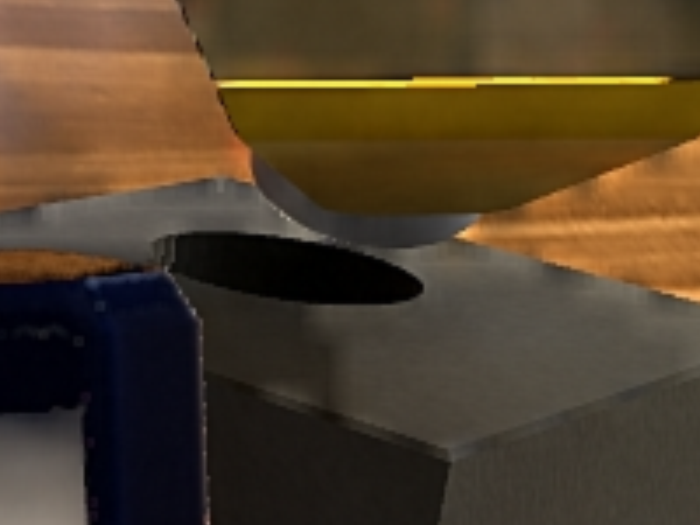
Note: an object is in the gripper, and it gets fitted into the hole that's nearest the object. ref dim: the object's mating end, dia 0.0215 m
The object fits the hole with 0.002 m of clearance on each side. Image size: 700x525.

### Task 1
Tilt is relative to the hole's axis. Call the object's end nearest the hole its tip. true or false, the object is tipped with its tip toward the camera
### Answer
false
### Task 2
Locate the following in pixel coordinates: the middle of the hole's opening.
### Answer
(283, 266)
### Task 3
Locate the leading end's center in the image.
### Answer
(367, 178)
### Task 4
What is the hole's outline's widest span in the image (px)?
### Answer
279 px
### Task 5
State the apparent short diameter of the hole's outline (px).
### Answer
62 px
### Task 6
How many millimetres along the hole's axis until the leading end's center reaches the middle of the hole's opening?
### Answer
9.5 mm
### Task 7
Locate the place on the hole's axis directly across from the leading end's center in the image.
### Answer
(300, 167)
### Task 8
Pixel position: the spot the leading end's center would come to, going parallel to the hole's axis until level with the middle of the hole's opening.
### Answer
(349, 279)
